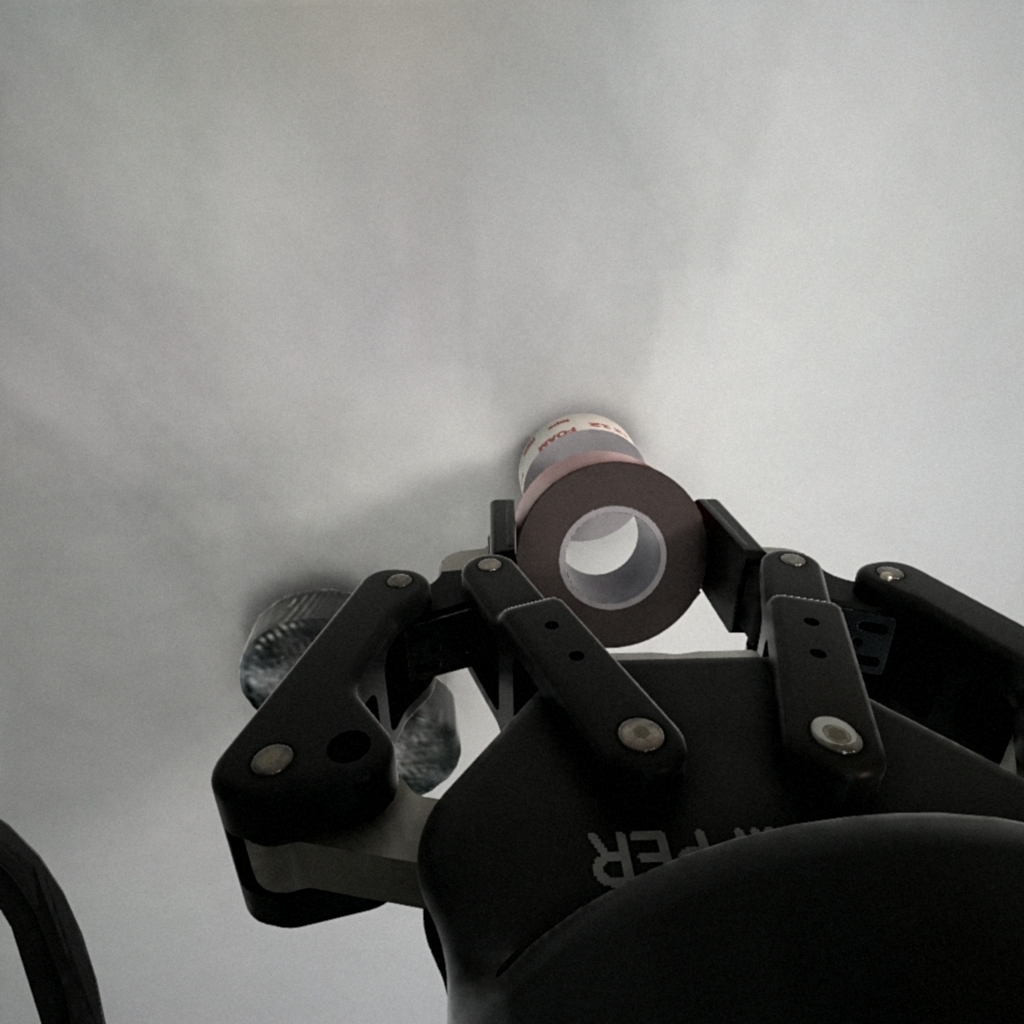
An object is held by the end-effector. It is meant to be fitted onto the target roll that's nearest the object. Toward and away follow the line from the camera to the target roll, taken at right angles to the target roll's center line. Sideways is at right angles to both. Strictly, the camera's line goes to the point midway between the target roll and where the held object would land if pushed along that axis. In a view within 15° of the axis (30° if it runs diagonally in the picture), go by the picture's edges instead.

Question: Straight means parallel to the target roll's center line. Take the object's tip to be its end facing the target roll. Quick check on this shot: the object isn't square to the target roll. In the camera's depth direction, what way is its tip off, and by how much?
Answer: Away from the camera, 17.5°
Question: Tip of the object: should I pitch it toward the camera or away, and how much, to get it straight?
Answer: Toward, 17.5°
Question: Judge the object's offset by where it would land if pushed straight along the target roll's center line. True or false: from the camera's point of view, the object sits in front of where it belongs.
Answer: True
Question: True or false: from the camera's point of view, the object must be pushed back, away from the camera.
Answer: True
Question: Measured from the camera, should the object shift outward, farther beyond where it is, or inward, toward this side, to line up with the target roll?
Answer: Outward
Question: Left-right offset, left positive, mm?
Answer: 3 mm
